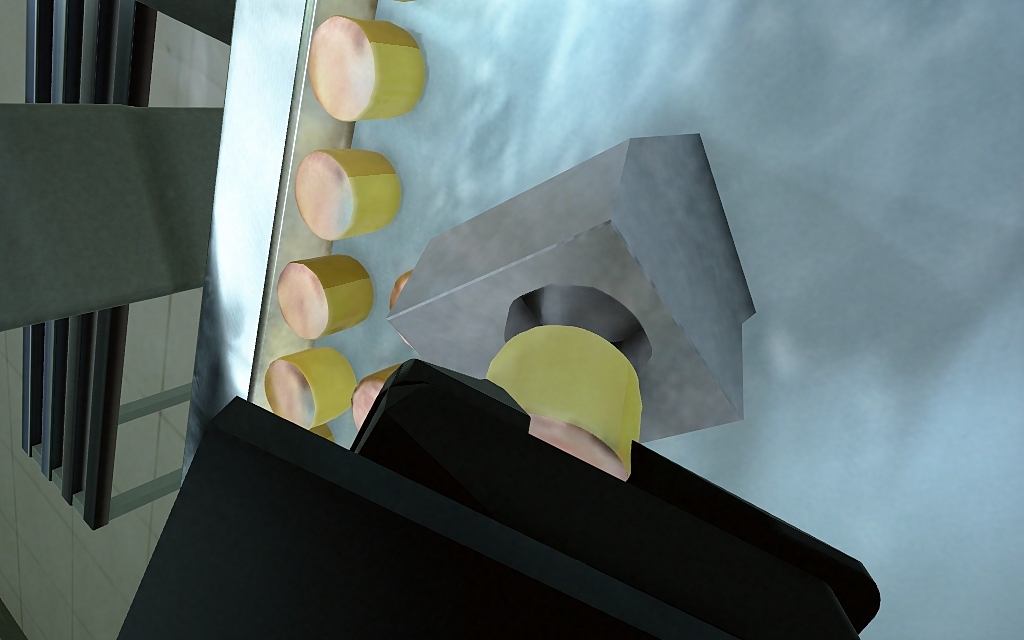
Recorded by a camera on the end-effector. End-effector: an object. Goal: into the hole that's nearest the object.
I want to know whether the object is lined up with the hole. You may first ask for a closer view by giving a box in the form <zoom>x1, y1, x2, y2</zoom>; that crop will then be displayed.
<zoom>460, 220, 730, 490</zoom>
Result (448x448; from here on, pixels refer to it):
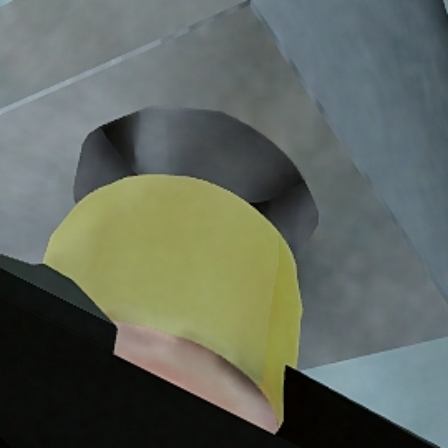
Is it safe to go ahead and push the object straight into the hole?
Yes. It's lined up and straight, so slide it straight in.
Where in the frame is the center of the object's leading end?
[180, 248]
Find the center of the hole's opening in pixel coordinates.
[192, 199]
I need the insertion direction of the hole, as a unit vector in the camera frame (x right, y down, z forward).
[0.23, -0.65, 0.72]
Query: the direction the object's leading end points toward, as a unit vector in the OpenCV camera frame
[0.24, -0.65, 0.73]
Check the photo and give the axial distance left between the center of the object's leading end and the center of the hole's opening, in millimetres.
10.9
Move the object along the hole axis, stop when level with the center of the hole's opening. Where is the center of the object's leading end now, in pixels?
[191, 201]
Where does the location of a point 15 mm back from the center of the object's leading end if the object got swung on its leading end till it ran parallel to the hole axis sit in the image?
[162, 321]
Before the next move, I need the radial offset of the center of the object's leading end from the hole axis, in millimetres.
0.4
